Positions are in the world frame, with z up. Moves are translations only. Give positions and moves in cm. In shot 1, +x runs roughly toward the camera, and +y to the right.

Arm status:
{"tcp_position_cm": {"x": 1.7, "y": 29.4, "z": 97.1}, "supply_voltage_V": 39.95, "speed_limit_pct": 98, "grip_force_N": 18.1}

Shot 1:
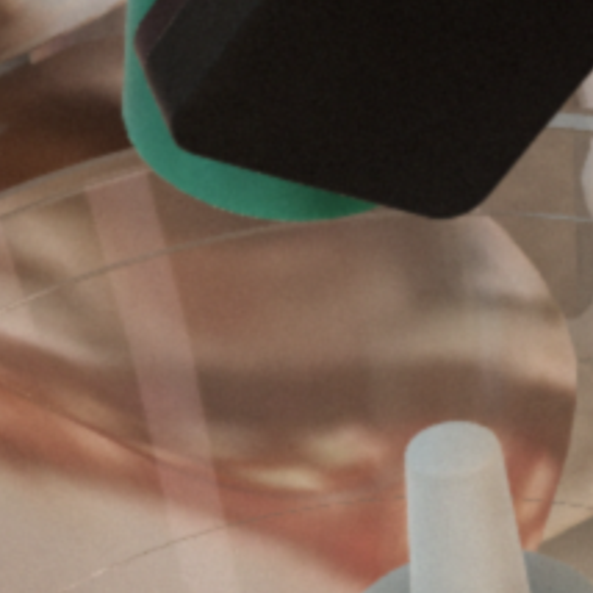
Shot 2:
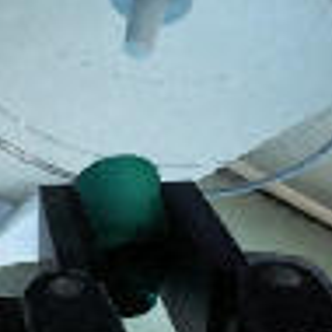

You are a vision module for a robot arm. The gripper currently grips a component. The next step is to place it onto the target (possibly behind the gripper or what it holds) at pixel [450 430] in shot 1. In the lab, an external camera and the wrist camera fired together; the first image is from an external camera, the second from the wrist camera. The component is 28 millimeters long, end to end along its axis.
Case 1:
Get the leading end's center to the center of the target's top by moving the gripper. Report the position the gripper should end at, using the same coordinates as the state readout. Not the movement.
{"x": 1.2, "y": 30.1, "z": 94.6}
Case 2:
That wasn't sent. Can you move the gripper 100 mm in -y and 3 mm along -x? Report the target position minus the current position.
{"x": -0.3, "y": -10.0, "z": 0.0}
